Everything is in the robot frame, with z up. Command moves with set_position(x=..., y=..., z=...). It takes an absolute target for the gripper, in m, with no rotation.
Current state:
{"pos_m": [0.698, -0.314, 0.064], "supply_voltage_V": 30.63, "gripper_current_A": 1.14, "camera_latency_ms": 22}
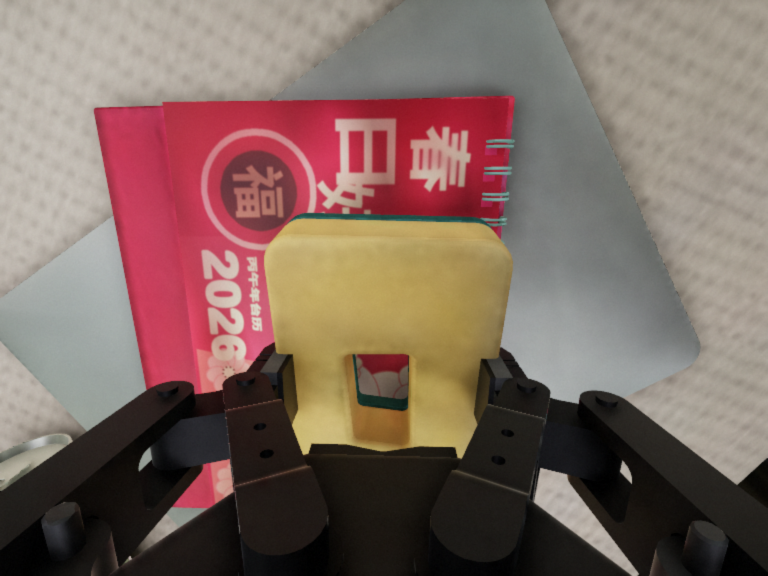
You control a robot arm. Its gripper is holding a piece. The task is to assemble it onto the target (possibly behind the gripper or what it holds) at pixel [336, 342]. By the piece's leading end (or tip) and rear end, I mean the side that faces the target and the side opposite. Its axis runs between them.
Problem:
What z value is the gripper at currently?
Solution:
0.064
